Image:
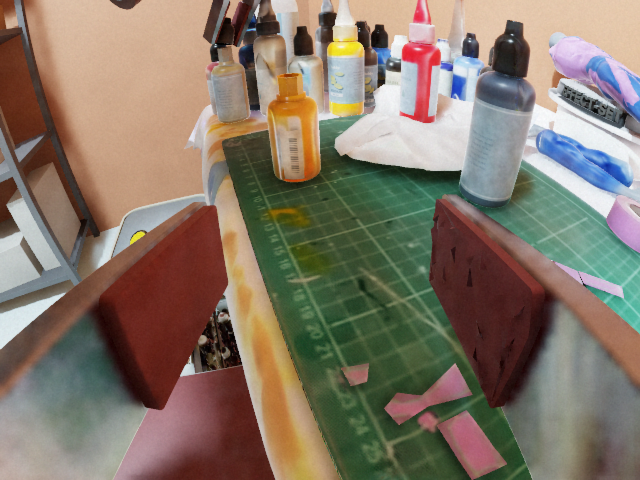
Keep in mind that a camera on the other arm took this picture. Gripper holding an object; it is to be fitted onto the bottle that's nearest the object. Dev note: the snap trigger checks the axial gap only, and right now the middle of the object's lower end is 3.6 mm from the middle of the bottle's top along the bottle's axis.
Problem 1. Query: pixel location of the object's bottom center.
(223, 44)
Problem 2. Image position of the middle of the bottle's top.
(224, 47)
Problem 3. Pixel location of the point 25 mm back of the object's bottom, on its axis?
(226, 20)
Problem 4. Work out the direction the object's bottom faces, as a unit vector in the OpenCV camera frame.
[-0.14, 0.89, 0.42]
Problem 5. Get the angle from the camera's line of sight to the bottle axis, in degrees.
85°
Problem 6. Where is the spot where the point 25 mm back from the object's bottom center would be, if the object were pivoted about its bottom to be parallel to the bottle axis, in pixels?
(220, 19)
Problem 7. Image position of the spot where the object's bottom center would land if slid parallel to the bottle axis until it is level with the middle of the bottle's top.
(223, 47)
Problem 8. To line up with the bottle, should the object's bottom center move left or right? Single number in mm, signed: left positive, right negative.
-0.8
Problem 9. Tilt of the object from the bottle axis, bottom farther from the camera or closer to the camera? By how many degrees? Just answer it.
closer, 11°
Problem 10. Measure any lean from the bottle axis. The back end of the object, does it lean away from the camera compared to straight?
Yes
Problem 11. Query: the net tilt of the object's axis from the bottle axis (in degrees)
18°
